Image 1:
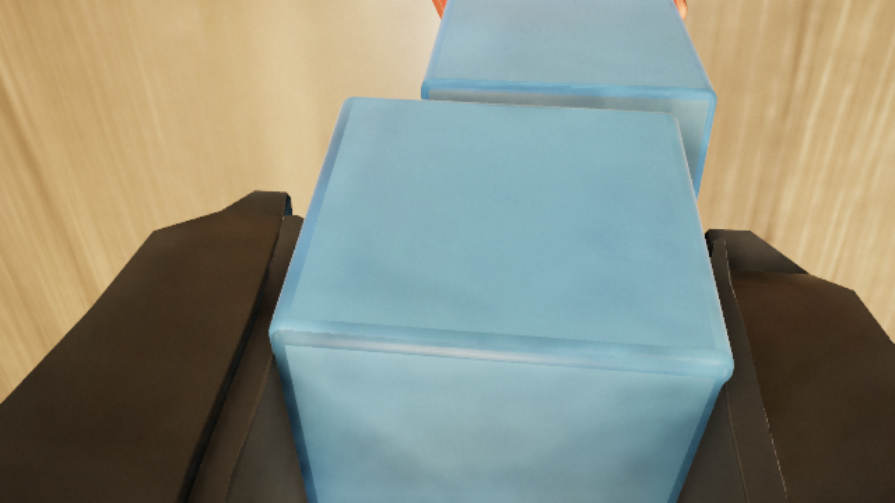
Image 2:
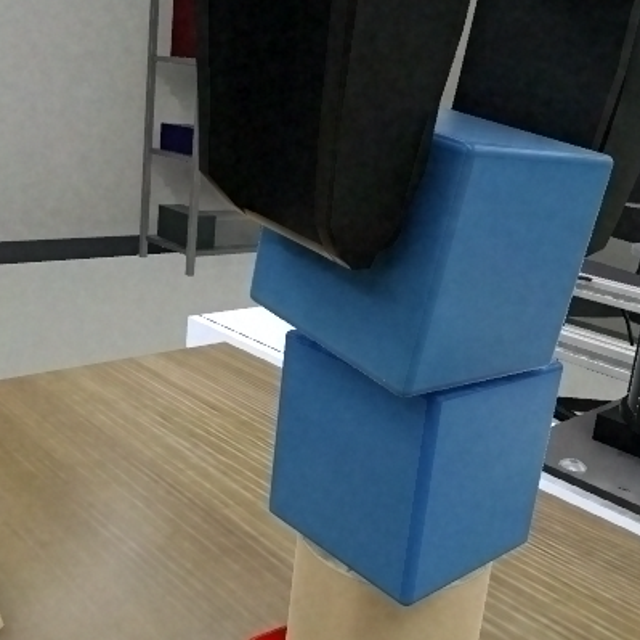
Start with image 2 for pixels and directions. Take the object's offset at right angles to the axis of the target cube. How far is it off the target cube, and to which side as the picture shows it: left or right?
4 mm to the left
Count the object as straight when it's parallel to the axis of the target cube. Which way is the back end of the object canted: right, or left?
It's canted right.
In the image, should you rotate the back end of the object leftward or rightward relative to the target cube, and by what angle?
Leftward, 6.0°
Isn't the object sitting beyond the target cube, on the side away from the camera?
No
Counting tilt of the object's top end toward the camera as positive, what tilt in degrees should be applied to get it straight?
-4.1°
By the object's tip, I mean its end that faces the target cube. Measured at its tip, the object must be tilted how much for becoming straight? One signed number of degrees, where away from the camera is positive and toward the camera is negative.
-4.1°
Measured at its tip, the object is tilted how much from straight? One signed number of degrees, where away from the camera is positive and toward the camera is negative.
+4.1°
